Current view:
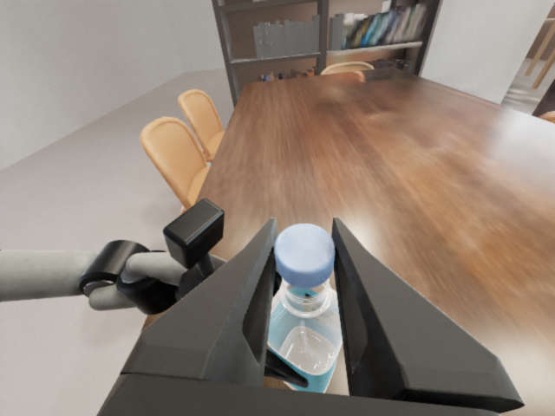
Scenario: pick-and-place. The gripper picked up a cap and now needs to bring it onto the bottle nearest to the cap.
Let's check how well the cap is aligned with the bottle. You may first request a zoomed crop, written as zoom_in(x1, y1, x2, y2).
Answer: zoom_in(250, 220, 370, 340)
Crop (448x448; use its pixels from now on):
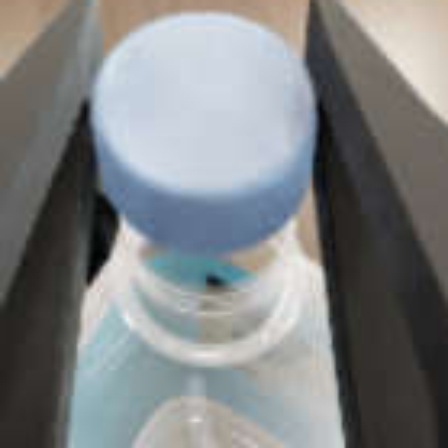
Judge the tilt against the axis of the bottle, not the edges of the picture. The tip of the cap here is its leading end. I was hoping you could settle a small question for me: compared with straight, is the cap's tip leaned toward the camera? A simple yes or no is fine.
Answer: No
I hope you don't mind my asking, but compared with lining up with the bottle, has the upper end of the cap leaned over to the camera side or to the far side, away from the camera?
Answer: Camera side
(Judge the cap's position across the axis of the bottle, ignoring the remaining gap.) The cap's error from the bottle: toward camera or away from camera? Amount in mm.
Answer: Away from camera, 2.3 mm.
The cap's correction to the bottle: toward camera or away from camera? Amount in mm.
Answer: Toward camera, 2.3 mm.
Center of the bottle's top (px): (205, 210)
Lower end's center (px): (203, 156)
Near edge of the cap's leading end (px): (205, 258)
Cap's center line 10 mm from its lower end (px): (202, 118)
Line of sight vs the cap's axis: 30 degrees
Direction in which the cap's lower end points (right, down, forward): [0.10, 0.70, 0.71]
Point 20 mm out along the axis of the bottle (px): (204, 128)
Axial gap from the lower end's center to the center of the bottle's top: 0.0104 m
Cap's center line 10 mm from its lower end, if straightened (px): (202, 113)
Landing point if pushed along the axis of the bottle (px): (204, 196)
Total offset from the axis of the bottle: 0.0023 m
